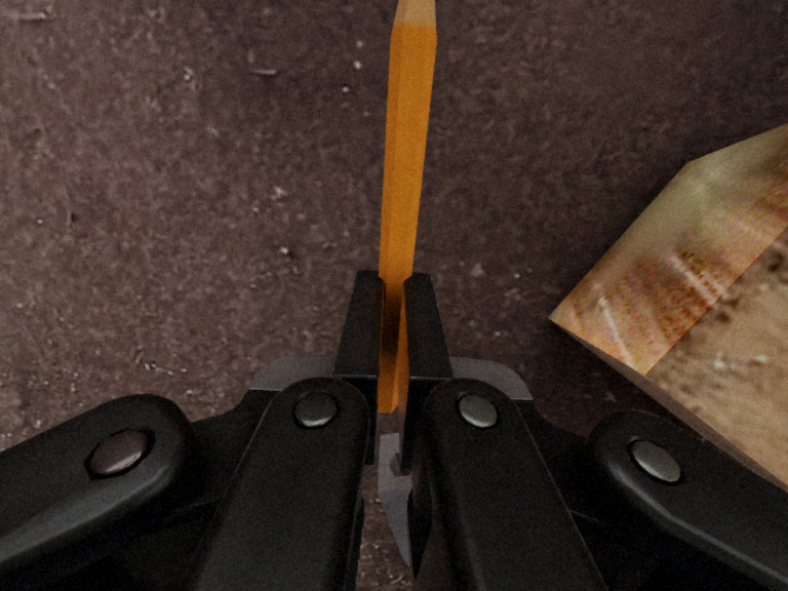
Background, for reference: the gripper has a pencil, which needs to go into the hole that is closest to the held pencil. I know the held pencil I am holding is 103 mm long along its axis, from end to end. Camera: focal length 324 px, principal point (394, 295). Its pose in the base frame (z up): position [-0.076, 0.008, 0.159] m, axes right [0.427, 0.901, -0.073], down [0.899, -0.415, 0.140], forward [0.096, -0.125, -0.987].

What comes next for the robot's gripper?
Swing the pencil's back end 14.8° left and 4.4° farther from the camera, pivoting on its leading end. Move the pencil 2.5 mm farther from the camera. Then slide it straight in.
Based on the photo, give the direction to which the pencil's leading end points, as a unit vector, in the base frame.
[0.80, -0.48, -0.36]
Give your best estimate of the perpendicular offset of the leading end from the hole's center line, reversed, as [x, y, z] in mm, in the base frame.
[-1.0, -0.7, -2.2]
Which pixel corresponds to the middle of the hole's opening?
(402, 463)
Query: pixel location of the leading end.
(384, 403)
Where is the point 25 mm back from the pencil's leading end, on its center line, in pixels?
(390, 336)
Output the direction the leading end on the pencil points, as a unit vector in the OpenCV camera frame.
[-0.07, 0.87, 0.49]
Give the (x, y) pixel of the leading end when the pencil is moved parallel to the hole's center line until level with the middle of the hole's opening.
(404, 469)
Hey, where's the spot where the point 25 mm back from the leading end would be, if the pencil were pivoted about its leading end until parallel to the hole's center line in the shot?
(364, 337)
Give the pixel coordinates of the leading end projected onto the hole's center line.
(382, 398)
